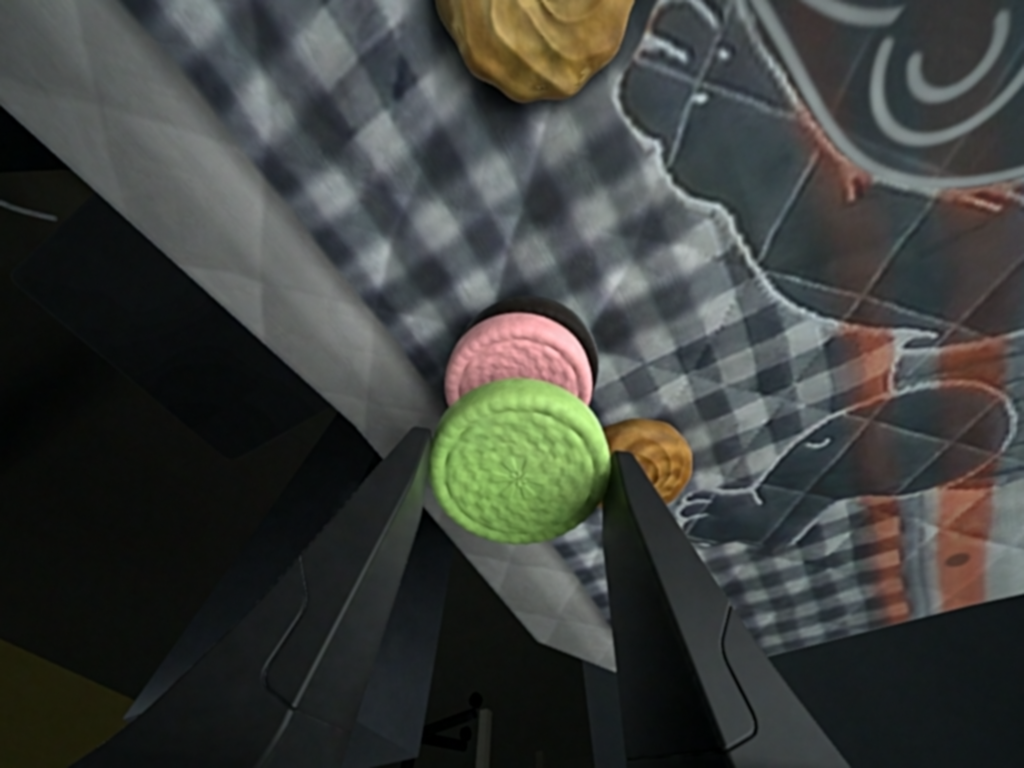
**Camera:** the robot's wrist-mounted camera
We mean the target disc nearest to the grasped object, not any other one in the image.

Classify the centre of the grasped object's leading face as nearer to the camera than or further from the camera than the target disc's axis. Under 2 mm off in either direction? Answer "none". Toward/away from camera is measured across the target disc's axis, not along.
further
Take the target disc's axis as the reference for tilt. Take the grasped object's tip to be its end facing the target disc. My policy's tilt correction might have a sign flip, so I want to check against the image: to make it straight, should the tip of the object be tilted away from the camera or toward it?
The tip should be tilted toward the camera.
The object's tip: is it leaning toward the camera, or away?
away
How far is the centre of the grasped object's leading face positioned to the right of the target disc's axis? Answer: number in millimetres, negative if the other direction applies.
0
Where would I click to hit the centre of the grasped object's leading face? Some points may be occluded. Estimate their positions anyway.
(518, 453)
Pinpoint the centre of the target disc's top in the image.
(517, 396)
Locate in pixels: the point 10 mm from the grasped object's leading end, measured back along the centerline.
(518, 478)
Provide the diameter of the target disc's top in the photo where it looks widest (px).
145
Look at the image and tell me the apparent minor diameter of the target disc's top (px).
123
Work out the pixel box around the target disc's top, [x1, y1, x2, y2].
[445, 328, 590, 452]
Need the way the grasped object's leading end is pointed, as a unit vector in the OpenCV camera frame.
[0.02, -0.40, 0.91]
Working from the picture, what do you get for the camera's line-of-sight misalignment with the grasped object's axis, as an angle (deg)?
34
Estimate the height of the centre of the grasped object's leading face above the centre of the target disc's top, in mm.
13
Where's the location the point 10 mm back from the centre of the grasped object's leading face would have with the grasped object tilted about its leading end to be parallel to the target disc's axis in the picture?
(518, 482)
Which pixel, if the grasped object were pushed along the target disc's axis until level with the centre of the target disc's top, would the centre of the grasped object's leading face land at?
(518, 421)
